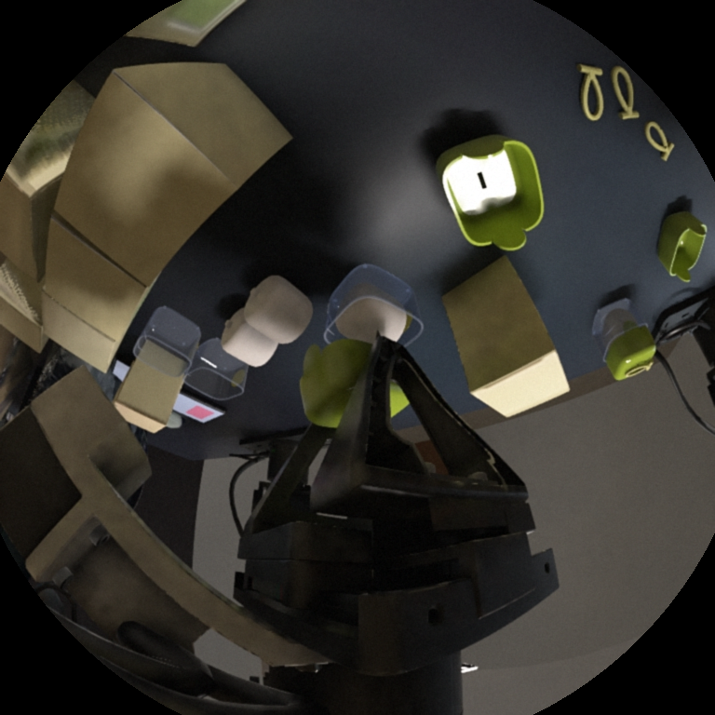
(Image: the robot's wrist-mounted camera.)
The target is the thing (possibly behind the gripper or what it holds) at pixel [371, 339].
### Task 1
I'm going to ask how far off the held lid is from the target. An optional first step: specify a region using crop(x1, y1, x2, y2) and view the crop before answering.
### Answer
crop(270, 270, 420, 420)
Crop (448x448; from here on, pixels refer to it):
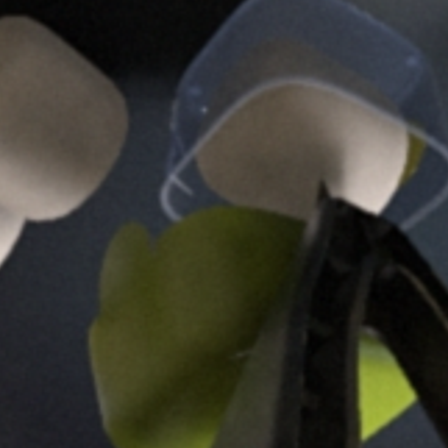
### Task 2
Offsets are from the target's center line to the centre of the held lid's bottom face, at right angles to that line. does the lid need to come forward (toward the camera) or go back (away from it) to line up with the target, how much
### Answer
back, 3 mm
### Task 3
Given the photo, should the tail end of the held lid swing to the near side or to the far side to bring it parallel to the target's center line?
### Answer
Far side
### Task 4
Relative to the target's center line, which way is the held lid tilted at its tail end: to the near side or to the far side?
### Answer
Near side
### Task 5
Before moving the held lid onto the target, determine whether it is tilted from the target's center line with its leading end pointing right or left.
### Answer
Left
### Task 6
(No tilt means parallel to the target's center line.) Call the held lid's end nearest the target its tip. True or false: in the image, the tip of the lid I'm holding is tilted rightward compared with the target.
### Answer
False
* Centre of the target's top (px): [303, 207]
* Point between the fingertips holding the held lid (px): [261, 329]
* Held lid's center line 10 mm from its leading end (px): [250, 312]
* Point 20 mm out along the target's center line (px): [307, 301]
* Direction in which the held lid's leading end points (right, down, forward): [-0.20, -0.77, 0.60]
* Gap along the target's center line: 14 mm
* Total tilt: 12.1°
